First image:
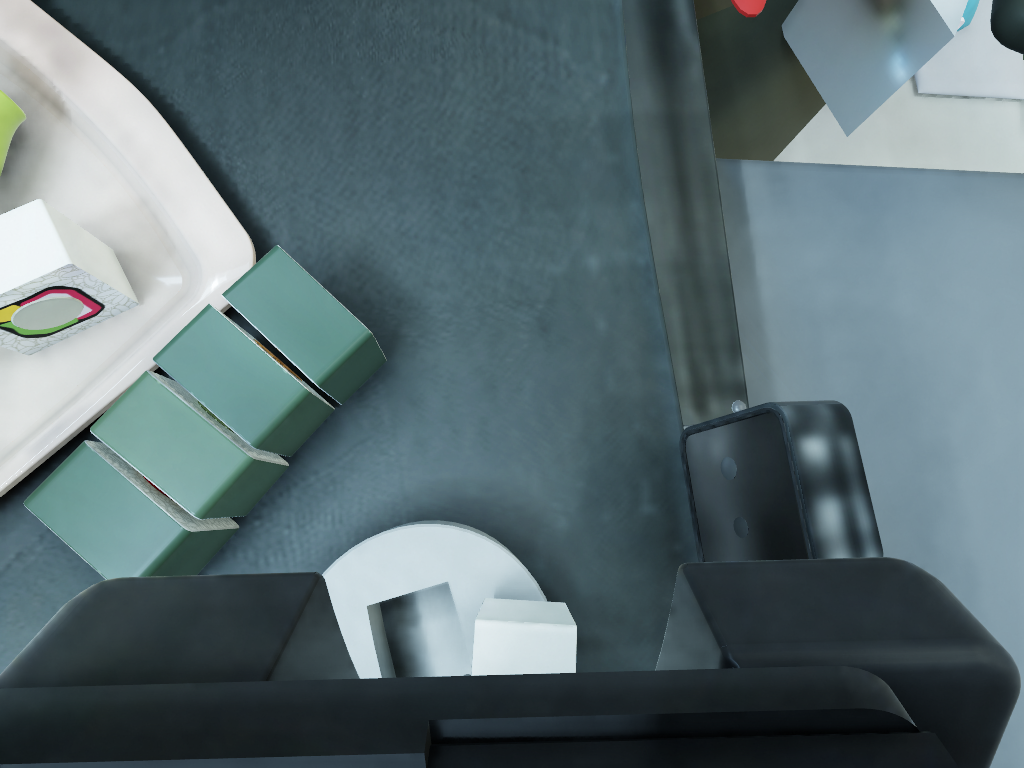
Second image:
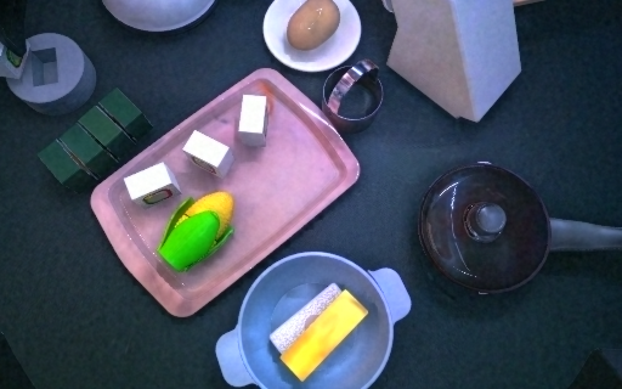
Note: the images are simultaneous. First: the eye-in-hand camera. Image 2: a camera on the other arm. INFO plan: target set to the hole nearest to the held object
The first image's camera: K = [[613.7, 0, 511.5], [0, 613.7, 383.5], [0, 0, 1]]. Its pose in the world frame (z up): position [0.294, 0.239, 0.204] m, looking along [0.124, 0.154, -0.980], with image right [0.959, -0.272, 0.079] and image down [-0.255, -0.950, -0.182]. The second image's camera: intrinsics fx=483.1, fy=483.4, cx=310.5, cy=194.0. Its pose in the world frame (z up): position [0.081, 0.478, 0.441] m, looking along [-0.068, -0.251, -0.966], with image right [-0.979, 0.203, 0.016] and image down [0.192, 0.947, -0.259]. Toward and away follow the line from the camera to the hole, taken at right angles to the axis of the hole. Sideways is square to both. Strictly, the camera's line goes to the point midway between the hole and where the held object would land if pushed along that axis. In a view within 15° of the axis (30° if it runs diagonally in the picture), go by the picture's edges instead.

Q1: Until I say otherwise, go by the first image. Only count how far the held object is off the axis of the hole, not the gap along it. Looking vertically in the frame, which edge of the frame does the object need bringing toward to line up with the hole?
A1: The top edge

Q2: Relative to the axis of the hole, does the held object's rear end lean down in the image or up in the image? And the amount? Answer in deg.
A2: Up, 2°

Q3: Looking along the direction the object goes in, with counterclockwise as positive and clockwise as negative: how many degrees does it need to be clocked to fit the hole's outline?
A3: 19°

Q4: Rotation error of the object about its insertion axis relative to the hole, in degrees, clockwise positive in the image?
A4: +19

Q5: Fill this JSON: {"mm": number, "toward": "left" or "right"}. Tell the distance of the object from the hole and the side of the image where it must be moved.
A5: {"mm": 25, "toward": "left"}

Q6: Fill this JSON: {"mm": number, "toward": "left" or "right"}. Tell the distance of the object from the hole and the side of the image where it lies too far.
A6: {"mm": 25, "toward": "right"}
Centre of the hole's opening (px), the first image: x=425, y=664
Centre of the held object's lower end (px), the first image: x=521, y=673
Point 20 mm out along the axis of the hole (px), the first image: x=419, y=687
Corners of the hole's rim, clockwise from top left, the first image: x=365, y=606, x=449, y=580, x=486, y=724, x=399, y=753
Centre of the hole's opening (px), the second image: x=44, y=66
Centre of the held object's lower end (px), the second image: x=13, y=60
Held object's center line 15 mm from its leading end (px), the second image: x=5, y=51
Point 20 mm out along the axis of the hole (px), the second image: x=33, y=55
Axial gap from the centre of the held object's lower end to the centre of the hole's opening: 7 mm
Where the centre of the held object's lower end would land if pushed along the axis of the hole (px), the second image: x=18, y=64
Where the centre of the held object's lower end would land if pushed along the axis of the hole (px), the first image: x=518, y=666
